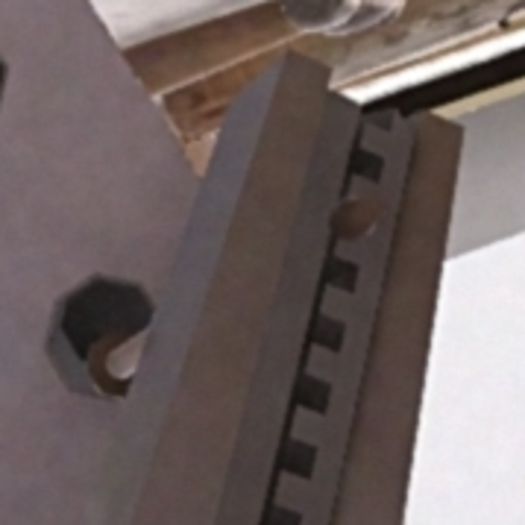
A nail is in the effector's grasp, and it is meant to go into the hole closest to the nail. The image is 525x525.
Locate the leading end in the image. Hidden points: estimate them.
(116, 365)

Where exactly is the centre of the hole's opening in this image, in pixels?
(105, 336)

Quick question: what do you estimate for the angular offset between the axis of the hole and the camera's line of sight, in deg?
4

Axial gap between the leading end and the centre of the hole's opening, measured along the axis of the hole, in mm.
Can't tell exactly from nearly end-on: about 0 to 14 mm. A side view would settle it.

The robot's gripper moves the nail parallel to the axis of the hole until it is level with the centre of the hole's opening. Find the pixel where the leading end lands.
(116, 362)

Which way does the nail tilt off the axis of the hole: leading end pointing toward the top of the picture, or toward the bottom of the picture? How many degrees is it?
14° down

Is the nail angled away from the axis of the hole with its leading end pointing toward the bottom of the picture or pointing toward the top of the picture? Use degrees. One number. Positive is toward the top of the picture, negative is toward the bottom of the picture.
-14

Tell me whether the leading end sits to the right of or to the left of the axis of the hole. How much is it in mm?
1 mm right

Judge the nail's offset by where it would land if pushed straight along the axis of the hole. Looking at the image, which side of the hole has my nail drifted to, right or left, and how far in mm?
Right, 1 mm

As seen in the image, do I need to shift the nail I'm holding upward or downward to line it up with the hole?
upward

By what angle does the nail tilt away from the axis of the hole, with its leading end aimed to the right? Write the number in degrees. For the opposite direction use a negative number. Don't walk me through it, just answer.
-16

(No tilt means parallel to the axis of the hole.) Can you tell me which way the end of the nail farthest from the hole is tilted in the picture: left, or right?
Right

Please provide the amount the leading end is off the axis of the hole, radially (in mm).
3

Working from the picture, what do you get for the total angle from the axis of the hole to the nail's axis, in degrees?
22
